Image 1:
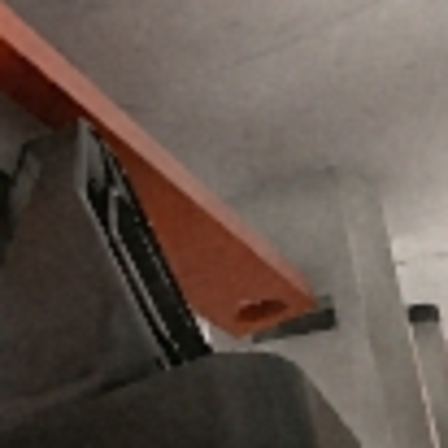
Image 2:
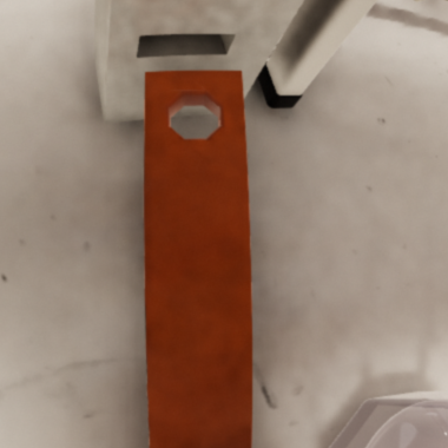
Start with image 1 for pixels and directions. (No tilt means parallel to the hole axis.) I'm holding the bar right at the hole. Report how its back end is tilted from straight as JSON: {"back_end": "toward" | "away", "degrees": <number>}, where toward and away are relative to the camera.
{"back_end": "toward", "degrees": 6}
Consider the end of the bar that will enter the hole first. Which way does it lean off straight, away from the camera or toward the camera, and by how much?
Away from the camera, 6°
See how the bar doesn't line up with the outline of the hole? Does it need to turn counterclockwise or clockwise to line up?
clockwise
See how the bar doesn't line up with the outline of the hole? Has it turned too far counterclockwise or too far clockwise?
counterclockwise
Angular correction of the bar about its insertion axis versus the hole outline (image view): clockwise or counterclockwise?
clockwise
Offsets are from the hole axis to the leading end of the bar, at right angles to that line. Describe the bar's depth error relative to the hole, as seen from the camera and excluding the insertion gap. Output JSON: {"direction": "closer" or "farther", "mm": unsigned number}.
{"direction": "farther", "mm": 1.0}
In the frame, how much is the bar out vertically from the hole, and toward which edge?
1.4 mm, toward the top edge
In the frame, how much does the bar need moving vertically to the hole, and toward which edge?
1.4 mm, toward the bottom edge
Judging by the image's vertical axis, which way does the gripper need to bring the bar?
Down
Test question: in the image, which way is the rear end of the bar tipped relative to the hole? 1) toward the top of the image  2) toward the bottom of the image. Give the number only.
1
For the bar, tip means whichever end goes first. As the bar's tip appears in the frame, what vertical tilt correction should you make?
Tip tilted up
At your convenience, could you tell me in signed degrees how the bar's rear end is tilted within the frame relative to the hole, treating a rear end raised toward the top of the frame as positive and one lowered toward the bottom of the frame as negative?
+9°
